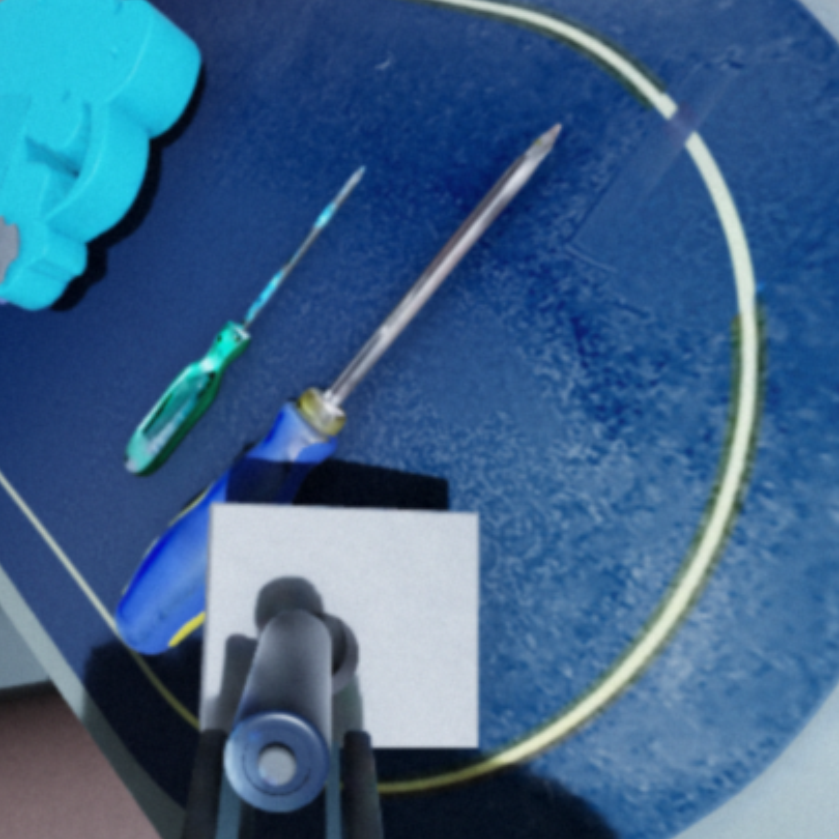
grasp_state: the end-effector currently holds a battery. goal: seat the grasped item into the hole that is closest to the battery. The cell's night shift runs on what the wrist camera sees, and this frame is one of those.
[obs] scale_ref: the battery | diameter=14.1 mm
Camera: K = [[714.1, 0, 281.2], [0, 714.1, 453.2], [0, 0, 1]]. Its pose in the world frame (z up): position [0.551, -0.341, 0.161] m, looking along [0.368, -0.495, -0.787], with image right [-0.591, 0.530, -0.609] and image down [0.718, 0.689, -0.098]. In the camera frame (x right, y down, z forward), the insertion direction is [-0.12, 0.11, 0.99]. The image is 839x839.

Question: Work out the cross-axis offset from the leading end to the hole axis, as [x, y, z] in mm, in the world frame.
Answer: [-0.8, 5.1, -4.0]
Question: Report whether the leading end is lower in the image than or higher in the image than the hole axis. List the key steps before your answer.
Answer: Leading end at x=296, y=644, hole at x=318, y=654
Gap along the axis ≈ 6.4 mm
Pushed straight in, it lands at x=291, y=639
Its miss has a component of 16.2 px toward the top of the picture
Scale that way ≈ 4.91 px/mm
Offset = 16.2 / 4.91 = 3.3 mm
=> Higher
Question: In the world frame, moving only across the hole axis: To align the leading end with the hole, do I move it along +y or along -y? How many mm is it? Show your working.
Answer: Move right ≈ 5.6 mm, along [-0.53, 0.47, -0.70]
Move toward the bottom of the picture ≈ 3.3 mm, along [0.67, 0.74, -0.01]
y: 5.6 × 0.47 + 3.3 × 0.74 = 5.1 mm
=> +y, 5.1 mm
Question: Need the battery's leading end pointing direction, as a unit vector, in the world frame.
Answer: [0.29, -0.49, -0.82]
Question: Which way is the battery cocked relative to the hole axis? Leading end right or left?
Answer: Right
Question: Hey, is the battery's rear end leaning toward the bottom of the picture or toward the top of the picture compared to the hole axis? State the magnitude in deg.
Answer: Down, 9°
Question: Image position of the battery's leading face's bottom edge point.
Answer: x=296, y=678
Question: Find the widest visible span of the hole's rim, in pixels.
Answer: 85 px
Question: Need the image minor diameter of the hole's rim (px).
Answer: 81 px
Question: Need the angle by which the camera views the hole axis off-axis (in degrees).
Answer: 14°
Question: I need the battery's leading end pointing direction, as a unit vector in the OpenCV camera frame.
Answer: [0.07, -0.05, 1.00]
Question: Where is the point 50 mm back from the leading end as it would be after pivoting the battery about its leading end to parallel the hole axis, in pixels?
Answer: x=351, y=704
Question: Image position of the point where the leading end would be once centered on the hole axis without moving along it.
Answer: x=324, y=660
